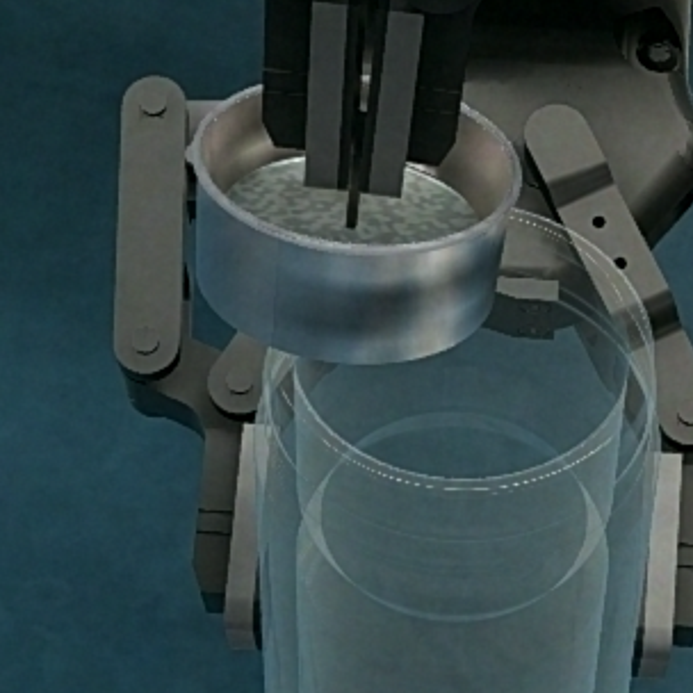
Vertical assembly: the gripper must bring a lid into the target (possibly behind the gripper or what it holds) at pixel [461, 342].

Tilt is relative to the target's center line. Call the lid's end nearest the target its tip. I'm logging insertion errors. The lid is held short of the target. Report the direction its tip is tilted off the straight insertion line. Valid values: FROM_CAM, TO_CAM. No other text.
TO_CAM
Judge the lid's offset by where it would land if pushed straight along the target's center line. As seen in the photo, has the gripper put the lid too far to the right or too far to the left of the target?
It has put it too far to the left.
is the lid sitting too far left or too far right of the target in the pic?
too far left
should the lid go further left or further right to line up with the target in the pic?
further right
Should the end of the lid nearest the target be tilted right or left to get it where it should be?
right
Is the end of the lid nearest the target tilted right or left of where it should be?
left
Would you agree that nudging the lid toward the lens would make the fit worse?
No
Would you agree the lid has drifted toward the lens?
No
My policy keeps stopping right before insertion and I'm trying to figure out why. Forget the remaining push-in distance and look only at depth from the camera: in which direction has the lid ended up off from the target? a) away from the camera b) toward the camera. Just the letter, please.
a
